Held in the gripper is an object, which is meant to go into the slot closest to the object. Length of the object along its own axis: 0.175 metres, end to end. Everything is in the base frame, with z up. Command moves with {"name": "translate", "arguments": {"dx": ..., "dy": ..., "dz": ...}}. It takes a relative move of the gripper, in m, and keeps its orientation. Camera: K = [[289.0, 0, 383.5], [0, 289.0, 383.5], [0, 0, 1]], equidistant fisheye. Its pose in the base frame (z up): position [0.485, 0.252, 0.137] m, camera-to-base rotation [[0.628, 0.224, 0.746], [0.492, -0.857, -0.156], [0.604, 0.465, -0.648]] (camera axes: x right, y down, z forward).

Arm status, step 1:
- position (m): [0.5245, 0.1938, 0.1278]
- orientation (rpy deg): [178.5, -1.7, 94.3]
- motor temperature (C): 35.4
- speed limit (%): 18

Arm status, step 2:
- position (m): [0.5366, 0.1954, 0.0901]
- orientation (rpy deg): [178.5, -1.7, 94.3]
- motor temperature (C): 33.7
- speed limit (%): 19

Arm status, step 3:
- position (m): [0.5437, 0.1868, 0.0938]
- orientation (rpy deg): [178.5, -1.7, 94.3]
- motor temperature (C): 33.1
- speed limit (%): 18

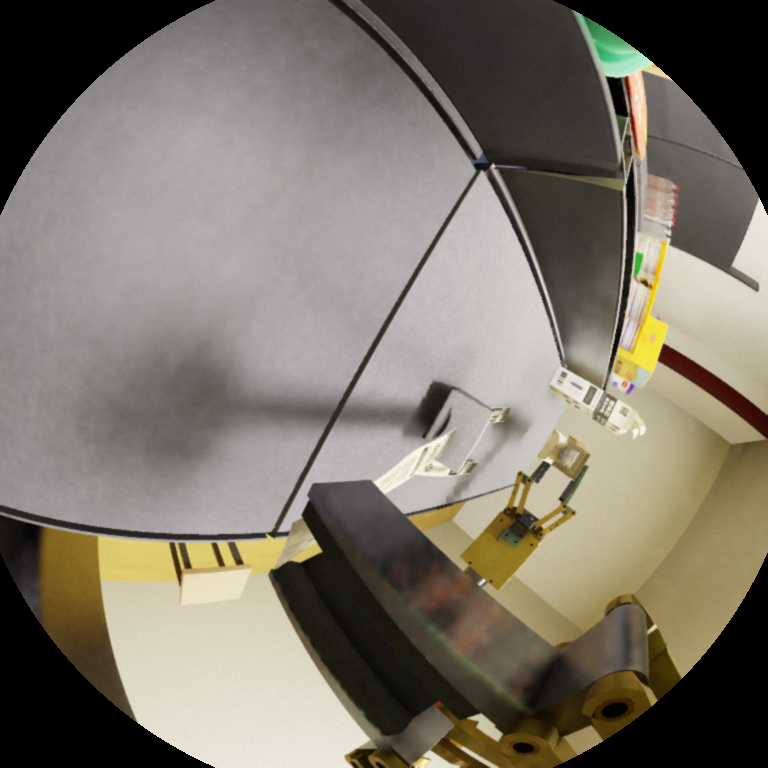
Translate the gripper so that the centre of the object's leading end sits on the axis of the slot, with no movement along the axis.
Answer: {"name": "translate", "arguments": {"dx": -0.0043, "dy": 0.0073, "dz": -0.0114}}

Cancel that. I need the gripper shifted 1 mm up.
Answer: {"name": "translate", "arguments": {"dx": 0.0000, "dy": 0.0000, "dz": 0.0010}}
